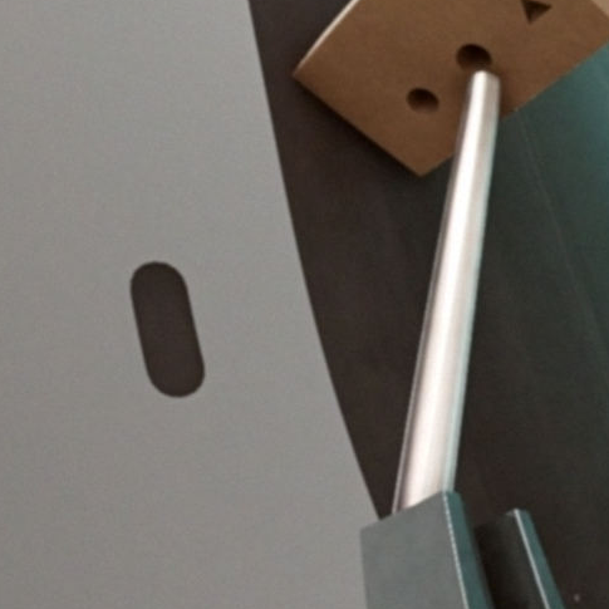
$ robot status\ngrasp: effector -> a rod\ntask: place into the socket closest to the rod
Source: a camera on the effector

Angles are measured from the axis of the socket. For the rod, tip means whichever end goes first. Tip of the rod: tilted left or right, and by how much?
Left by 7°
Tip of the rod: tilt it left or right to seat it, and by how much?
Right by 7°
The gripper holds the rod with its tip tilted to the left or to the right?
The tip is tilted to the left.
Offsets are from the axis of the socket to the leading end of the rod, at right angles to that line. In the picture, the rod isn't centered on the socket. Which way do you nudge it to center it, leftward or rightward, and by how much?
Leftward, 7 mm
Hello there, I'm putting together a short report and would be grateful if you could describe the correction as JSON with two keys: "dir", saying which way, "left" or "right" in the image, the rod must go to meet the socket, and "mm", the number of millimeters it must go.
{"dir": "left", "mm": 7}
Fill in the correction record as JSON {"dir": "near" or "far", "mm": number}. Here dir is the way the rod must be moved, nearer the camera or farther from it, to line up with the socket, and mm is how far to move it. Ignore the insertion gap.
{"dir": "near", "mm": 6}
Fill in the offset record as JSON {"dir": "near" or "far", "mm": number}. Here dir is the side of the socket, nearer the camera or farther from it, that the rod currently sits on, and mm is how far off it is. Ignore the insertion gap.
{"dir": "far", "mm": 6}
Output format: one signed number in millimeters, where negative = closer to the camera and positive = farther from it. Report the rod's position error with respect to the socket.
6
